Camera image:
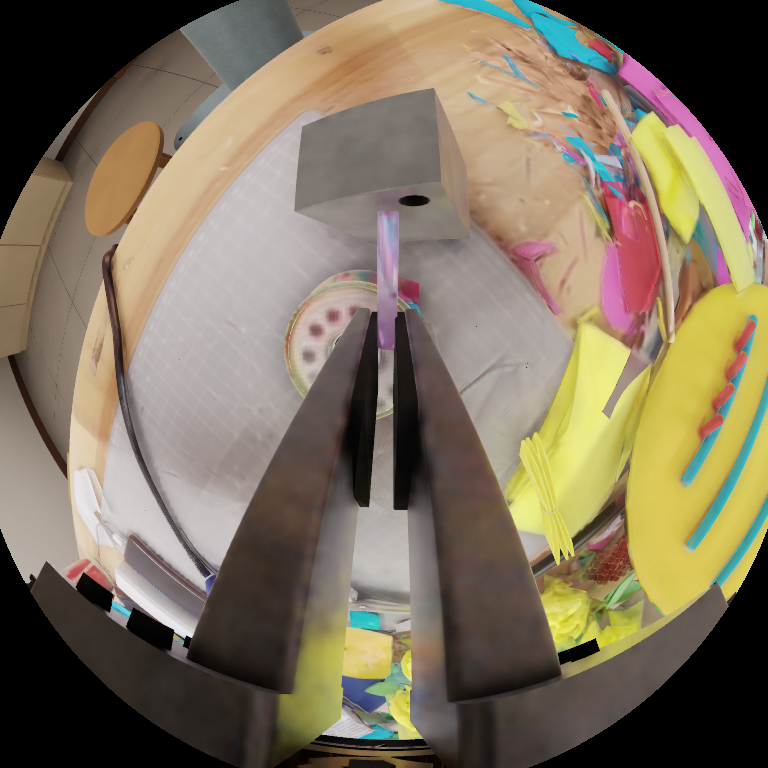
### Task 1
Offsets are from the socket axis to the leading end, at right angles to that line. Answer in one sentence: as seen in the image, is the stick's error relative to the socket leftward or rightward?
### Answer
Its error is leftward.

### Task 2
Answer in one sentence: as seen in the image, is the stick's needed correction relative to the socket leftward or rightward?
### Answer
Its needed correction is rightward.

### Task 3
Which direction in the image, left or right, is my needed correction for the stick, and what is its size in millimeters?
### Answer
Right, 7.1 mm

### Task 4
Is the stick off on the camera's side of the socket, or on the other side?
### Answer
the other side

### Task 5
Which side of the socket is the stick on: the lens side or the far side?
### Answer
the far side

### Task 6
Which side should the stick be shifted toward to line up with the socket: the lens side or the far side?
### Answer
the lens side

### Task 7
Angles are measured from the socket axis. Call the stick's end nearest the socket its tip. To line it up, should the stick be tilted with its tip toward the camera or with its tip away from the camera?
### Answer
Tilt it 13.7° with its tip away from the camera.

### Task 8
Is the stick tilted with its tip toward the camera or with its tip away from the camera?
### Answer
It's tilted 13.7° with its tip toward the camera.

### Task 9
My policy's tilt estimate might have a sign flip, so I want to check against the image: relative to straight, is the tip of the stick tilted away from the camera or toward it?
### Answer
The tip is tilted toward the camera.
